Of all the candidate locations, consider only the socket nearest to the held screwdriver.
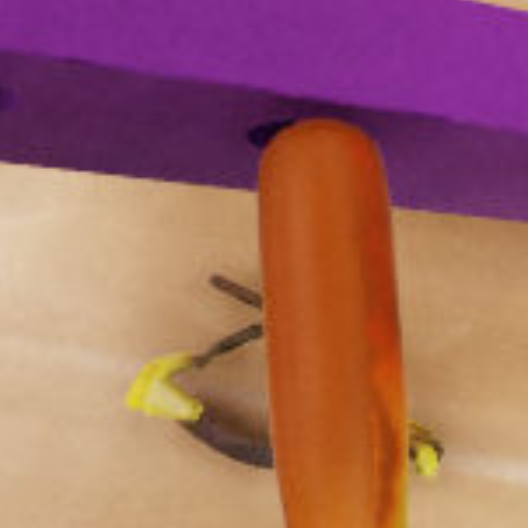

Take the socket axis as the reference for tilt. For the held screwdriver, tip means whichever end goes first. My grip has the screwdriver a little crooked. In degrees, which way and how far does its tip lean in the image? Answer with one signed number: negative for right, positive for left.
6°
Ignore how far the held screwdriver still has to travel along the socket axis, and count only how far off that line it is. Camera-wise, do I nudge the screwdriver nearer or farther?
farther
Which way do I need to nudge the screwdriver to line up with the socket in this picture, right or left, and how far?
Left, 1.7 mm
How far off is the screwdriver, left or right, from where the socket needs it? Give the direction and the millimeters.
1.7 mm right
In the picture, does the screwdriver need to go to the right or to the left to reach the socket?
It needs to go to the left.
